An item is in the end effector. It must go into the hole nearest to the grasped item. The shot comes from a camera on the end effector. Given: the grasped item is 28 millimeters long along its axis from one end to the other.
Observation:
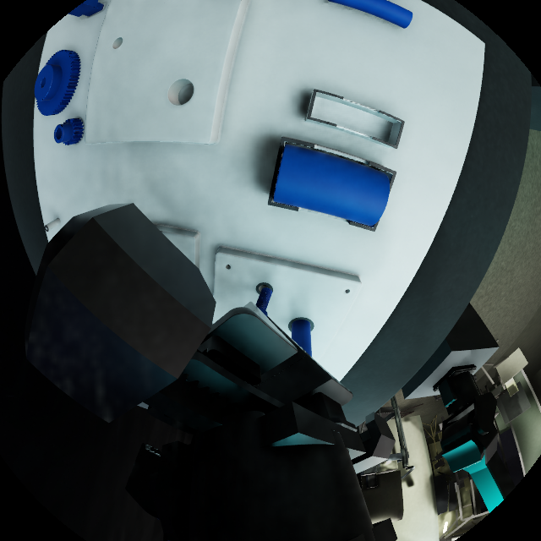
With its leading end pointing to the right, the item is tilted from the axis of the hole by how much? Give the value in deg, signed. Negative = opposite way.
+9

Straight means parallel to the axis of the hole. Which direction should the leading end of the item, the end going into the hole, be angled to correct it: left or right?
left

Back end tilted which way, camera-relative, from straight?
Away from the camera.

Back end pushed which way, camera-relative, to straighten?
Toward the camera.

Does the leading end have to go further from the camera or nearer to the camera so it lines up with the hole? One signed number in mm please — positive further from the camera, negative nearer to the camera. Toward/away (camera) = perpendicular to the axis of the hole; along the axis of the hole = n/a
+1.1

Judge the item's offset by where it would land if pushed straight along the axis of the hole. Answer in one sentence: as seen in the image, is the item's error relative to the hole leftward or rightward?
Its error is rightward.

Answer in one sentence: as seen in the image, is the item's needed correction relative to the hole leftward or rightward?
Its needed correction is leftward.
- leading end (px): [266, 291]
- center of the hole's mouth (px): [264, 289]
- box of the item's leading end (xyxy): [261, 287, 272, 295]
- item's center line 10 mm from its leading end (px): [263, 301]
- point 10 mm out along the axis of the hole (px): [262, 298]
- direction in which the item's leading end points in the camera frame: [0.26, -0.65, 0.72]
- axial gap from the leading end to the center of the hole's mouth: 2.8 mm
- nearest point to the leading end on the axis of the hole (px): [264, 291]
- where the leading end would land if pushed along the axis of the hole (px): [267, 288]
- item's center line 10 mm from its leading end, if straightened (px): [265, 299]
